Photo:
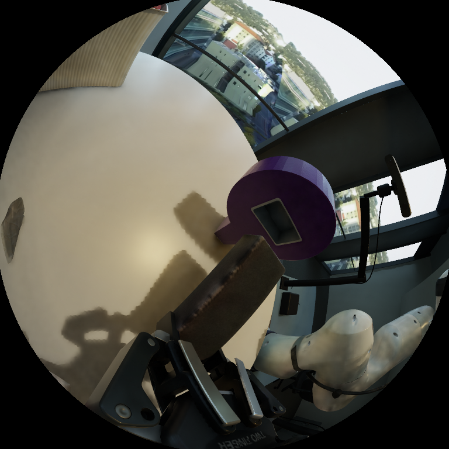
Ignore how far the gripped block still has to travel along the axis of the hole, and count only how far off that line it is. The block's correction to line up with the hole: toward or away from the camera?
Toward
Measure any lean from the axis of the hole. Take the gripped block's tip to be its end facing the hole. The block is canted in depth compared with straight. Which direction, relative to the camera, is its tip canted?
Toward the camera
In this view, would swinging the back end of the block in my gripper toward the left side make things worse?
Yes
